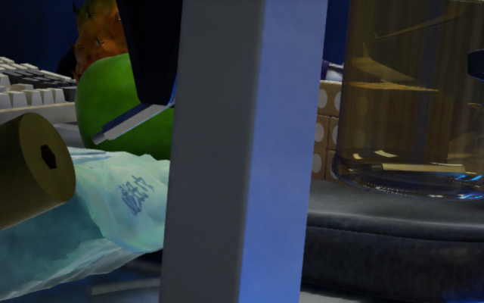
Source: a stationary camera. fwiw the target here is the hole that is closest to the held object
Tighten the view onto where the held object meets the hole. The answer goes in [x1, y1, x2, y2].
[0, 40, 190, 230]
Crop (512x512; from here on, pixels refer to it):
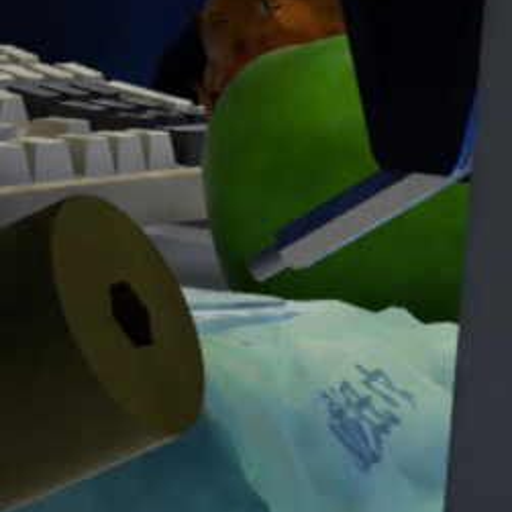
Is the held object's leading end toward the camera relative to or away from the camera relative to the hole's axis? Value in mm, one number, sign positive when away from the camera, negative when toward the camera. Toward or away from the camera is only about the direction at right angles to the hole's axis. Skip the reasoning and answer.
2.9
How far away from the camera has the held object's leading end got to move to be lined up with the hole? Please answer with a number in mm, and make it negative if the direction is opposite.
-2.9
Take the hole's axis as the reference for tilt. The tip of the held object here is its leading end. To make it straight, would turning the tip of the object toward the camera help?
Yes
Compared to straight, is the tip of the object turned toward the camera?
No
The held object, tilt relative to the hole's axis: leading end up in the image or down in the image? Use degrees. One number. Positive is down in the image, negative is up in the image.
5
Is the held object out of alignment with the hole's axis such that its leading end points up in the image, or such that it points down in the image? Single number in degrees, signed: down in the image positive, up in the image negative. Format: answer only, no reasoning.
5
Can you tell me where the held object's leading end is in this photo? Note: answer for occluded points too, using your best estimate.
(254, 270)
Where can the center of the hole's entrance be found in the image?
(130, 314)
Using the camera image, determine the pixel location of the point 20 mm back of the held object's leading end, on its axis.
(398, 186)
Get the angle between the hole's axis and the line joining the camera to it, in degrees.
64°
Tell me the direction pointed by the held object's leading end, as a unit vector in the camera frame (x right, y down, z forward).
[-0.82, 0.45, 0.36]
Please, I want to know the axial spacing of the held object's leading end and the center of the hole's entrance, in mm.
14.3 mm
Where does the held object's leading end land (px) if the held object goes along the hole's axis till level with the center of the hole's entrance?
(146, 319)
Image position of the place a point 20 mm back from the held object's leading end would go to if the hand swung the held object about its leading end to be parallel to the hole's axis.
(409, 200)
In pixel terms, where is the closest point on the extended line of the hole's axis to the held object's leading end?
(239, 264)
